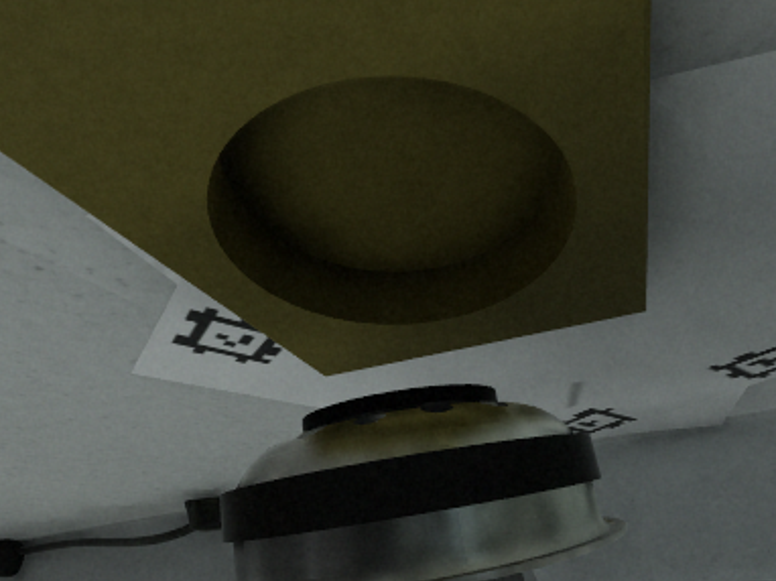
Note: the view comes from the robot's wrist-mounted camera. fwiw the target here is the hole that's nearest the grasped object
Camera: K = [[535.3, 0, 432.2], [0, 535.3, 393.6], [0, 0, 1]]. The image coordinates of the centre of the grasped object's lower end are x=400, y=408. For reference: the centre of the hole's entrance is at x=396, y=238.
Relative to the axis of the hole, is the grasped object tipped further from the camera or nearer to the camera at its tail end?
Further

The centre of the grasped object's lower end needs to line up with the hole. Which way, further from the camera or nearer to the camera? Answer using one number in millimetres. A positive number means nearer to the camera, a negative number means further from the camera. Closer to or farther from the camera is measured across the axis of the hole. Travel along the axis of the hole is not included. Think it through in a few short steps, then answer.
Leading end at x=400, y=408, hole at x=396, y=238
Gap along the axis ≈ 38.9 mm
Pushed straight in, it lands at x=396, y=258
Its miss has a component of 20.8 px further from the camera
Scale that way ≈ 2.62 px/mm
Offset = 20.8 / 2.62 = 7.9 mm
Answer: 7.9

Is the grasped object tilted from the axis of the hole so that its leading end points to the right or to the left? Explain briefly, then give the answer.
Leading end at x=400, y=408
30 mm back along its center line: x=422, y=549
If it were straight, that would be at x=404, y=551
The difference has a component of 18.7 px to the right
At about 4.94 px/mm, that's 18.7 / 4.94 = 3.8 mm
Its tail end leans asin(3.8 / 30) = 7° that way, so its leading end points to the left
Answer: Left

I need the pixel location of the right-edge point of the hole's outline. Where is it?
x=569, y=236

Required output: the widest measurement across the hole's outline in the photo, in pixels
369

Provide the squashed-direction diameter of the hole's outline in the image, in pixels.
247

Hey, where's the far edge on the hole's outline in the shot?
x=399, y=324

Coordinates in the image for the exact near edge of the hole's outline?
x=392, y=75

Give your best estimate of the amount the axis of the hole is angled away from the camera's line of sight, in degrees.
52

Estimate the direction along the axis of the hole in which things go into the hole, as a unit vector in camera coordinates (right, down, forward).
[-0.05, -0.93, 0.37]

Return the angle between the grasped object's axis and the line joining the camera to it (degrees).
81
